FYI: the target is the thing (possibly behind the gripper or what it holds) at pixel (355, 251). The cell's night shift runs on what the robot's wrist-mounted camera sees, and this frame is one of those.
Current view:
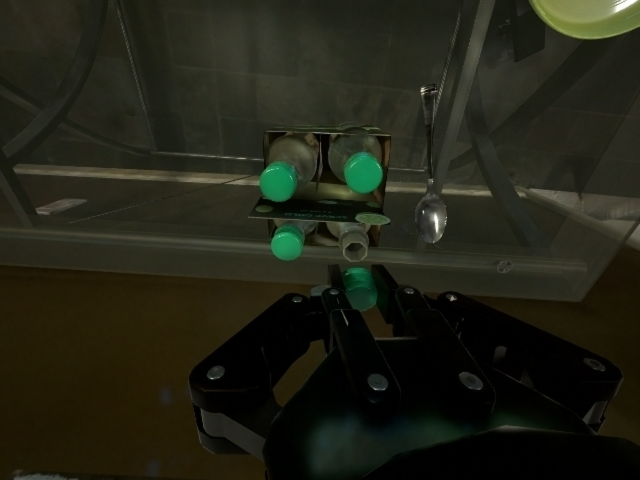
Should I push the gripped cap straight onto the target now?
Not yet. Tilt the gripped cap's rear end 3° left and 9° closer to the camera, pivoting on its leading end. Shift the gripped cap 4.0 mm right. Then guide it straight on.
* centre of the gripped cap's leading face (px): (354, 280)
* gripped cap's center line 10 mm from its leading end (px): (356, 291)
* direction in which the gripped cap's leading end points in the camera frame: [-0.04, -0.61, 0.79]
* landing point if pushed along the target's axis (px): (350, 253)
